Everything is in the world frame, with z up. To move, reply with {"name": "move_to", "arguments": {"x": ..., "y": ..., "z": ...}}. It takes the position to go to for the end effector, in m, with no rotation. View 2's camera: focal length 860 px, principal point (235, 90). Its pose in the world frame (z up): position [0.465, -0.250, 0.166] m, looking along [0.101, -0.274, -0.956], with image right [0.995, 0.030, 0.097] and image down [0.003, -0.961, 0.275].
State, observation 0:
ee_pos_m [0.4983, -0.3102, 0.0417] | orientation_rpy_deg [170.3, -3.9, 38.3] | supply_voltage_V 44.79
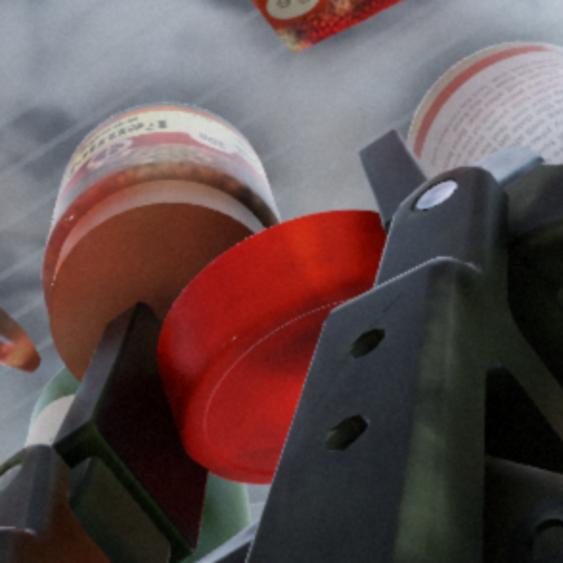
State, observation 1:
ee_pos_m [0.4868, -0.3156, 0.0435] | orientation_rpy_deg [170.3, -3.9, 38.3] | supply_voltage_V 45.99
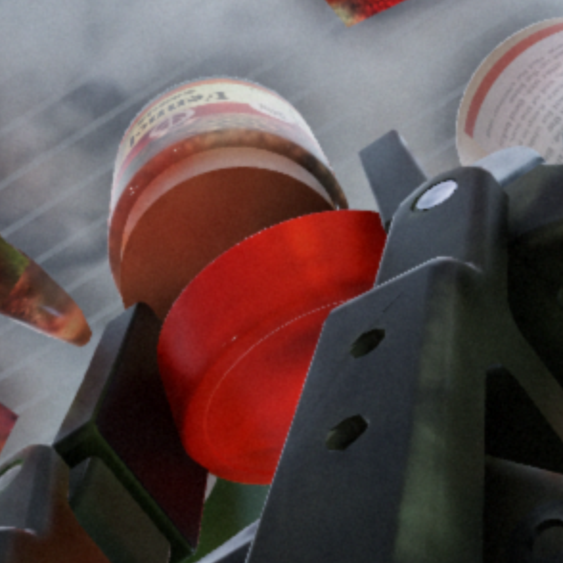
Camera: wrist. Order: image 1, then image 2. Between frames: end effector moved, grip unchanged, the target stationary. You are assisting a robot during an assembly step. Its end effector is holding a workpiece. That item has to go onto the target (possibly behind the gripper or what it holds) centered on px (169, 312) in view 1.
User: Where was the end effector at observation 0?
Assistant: [0.4983, -0.3102, 0.0417]

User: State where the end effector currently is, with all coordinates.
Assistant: [0.4868, -0.3156, 0.0435]
